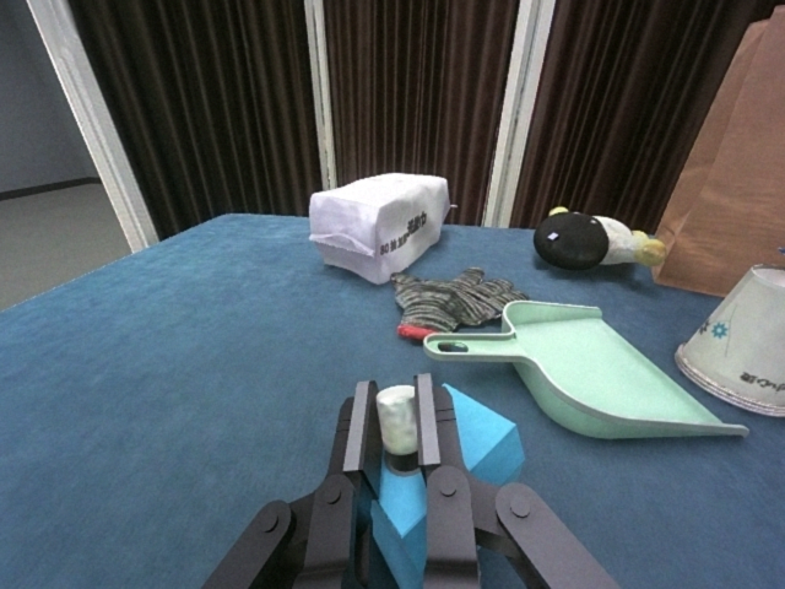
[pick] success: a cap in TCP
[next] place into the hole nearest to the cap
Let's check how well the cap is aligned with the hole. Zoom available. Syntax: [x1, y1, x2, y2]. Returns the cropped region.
[350, 370, 480, 500]
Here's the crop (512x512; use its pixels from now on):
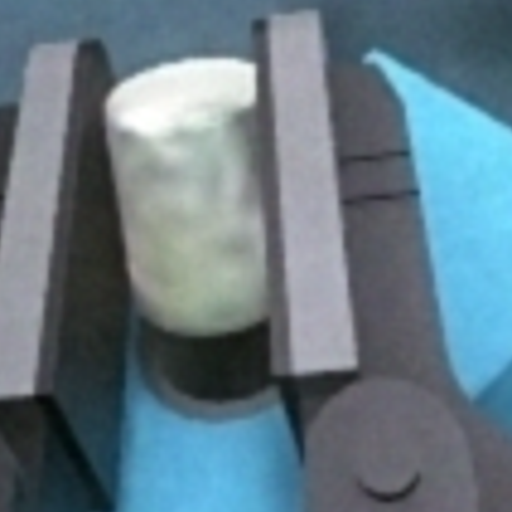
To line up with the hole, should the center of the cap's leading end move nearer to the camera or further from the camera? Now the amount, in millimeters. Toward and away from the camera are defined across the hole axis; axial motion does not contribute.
0.3 mm further
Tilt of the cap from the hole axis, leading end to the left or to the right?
Left
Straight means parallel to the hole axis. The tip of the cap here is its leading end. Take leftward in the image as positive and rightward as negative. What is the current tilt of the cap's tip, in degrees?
13.8°
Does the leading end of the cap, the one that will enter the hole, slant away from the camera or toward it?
toward
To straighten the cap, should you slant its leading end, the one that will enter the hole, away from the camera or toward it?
away
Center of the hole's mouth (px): (236,321)
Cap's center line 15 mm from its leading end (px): (195,149)
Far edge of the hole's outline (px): (209,261)
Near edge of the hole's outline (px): (266,390)
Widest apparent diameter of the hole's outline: 178 px
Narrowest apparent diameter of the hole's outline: 139 px
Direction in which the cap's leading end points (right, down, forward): [0.16, 0.99, 0.04]
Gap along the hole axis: 5.1 mm
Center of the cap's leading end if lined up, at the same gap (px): (221,287)
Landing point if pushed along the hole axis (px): (234,325)
